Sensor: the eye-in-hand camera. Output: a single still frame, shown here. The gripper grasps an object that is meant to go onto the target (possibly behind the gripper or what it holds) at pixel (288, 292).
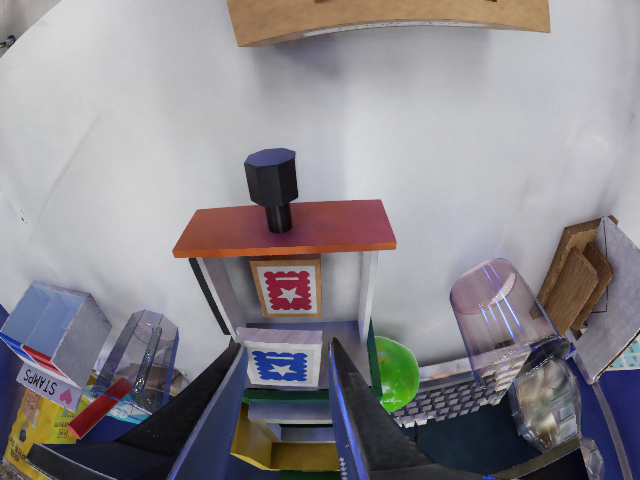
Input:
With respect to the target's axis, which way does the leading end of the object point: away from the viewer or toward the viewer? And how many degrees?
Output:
1° toward
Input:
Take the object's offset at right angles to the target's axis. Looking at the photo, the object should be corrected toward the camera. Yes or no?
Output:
Yes
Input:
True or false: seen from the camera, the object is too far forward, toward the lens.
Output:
False
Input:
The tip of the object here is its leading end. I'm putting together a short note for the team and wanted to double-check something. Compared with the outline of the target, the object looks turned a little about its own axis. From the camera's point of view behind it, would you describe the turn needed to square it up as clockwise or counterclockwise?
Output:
Counterclockwise
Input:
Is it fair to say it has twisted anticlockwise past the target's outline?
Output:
No
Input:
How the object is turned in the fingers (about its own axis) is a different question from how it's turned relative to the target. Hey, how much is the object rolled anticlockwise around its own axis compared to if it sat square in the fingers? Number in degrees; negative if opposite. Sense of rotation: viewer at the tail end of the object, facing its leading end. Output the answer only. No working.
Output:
-1
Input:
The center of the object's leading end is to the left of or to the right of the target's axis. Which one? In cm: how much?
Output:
0.0 cm
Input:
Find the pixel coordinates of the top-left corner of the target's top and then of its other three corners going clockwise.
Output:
(248, 260), (320, 259), (321, 317), (263, 317)
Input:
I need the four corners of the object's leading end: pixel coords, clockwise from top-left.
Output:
(236, 326), (322, 330), (317, 375), (252, 372)
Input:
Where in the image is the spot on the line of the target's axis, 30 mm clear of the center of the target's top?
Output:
(283, 345)
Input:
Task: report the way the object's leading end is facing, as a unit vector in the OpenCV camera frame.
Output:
[-0.02, -0.63, 0.78]
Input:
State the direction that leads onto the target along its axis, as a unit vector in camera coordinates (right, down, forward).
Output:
[-0.01, -0.61, 0.79]
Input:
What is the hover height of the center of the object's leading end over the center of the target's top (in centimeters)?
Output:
3.2
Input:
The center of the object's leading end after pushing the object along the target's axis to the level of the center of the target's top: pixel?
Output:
(287, 298)
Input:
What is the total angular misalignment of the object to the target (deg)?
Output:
1
